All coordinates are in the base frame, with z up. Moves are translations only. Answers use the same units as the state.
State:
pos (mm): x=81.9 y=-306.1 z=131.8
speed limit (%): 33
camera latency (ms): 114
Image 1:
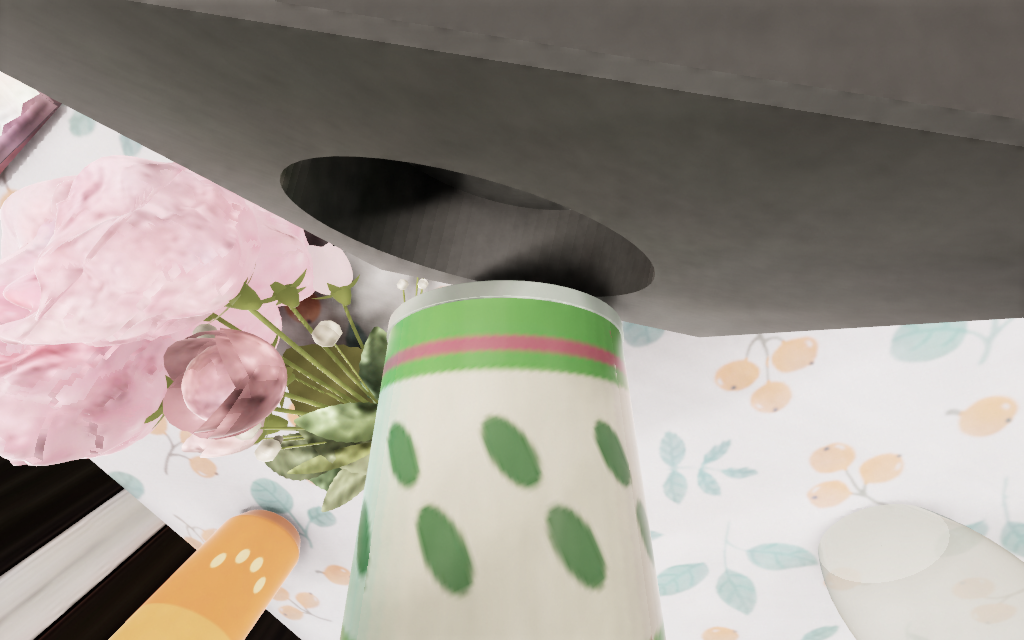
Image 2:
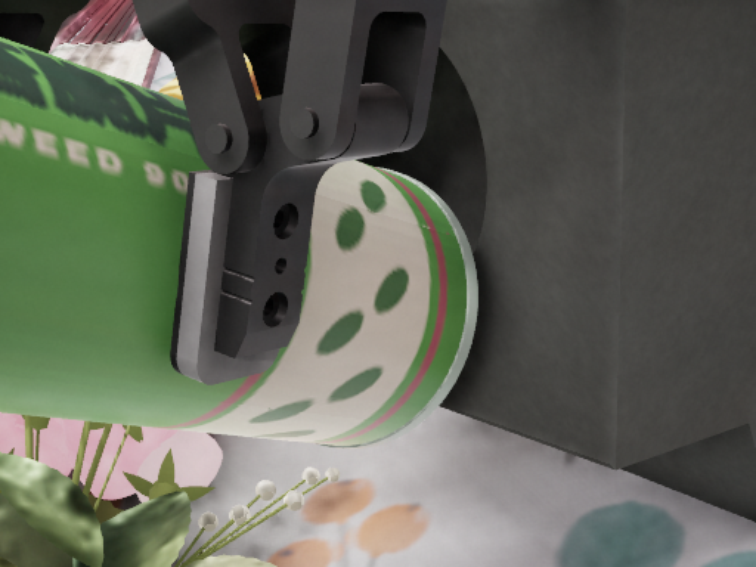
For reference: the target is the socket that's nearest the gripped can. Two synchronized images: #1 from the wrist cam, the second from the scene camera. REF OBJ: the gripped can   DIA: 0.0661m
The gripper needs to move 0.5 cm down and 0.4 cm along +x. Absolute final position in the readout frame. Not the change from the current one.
x=85.9 y=-306.1 z=126.8

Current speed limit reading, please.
33%
